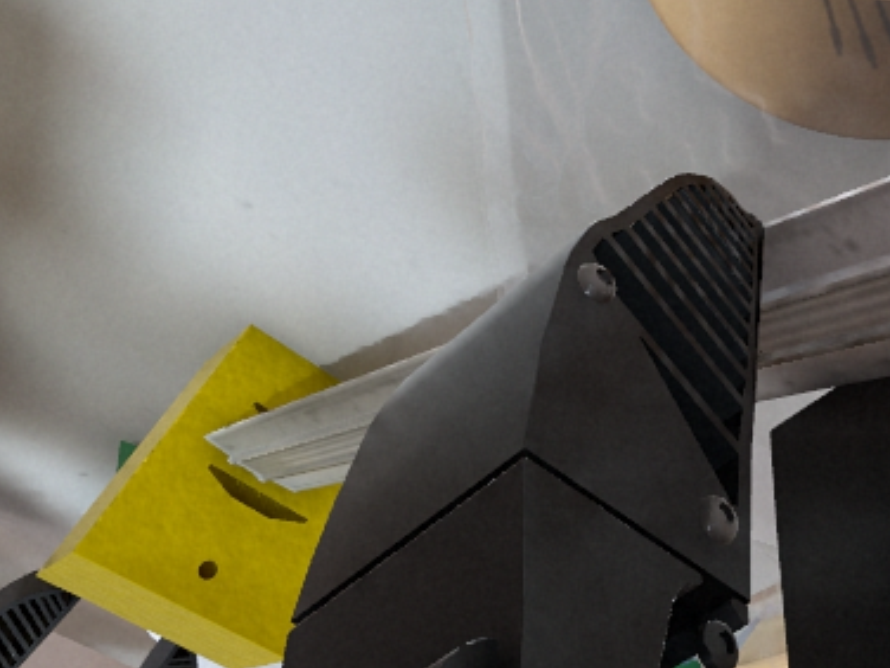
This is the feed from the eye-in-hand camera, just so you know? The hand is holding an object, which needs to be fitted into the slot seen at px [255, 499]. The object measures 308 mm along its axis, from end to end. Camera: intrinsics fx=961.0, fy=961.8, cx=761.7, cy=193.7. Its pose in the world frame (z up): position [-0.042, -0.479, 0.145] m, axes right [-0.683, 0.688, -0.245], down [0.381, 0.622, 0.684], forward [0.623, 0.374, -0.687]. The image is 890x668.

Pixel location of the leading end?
(248, 467)

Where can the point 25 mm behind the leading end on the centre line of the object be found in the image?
(275, 459)

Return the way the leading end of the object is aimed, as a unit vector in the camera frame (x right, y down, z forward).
[-0.68, 0.28, 0.68]

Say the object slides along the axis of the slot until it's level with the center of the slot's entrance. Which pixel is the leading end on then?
(246, 468)

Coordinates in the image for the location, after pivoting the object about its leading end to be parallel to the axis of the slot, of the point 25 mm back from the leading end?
(278, 449)

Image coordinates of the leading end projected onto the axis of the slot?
(257, 498)

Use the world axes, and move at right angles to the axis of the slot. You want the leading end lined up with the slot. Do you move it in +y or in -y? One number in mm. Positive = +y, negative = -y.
7.5

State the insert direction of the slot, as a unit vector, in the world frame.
[1.00, 0.00, 0.00]

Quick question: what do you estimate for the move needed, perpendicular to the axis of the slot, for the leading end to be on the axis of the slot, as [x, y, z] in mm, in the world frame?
[0.0, 7.5, 6.4]

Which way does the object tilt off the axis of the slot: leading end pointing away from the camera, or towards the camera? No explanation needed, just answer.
Away

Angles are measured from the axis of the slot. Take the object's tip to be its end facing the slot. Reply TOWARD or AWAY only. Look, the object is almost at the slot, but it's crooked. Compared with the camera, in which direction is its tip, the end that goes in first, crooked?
AWAY

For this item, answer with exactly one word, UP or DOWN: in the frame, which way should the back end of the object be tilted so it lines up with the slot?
UP
